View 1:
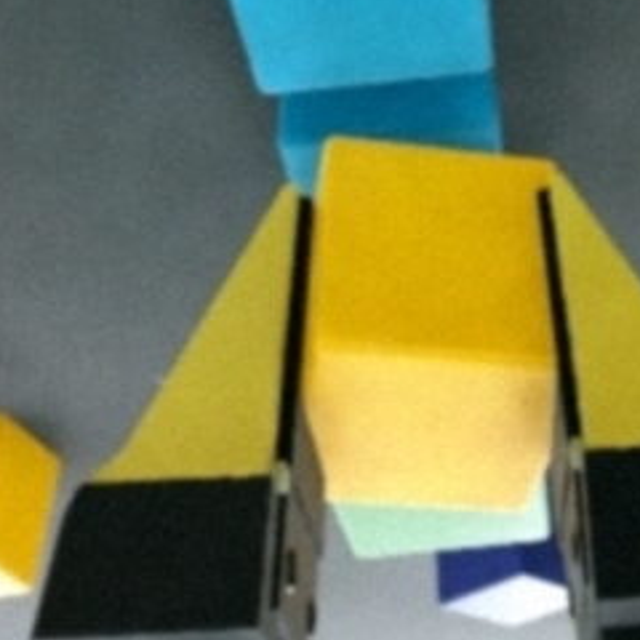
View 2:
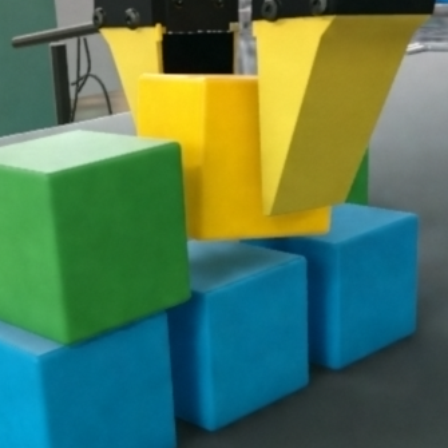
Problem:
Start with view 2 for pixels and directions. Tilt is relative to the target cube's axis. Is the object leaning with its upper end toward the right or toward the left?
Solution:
Its upper end is leaning toward the right.

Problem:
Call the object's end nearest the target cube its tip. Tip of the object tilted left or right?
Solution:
Left

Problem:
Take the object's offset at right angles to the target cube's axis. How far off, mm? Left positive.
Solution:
-5.0 mm

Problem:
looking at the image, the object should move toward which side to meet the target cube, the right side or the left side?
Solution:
the left side

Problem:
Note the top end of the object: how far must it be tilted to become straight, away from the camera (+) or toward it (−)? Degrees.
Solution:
-6°

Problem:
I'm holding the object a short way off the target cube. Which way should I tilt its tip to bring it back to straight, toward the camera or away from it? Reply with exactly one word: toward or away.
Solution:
away

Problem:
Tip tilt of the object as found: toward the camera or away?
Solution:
As found, the tip is tilted 6° toward the camera.
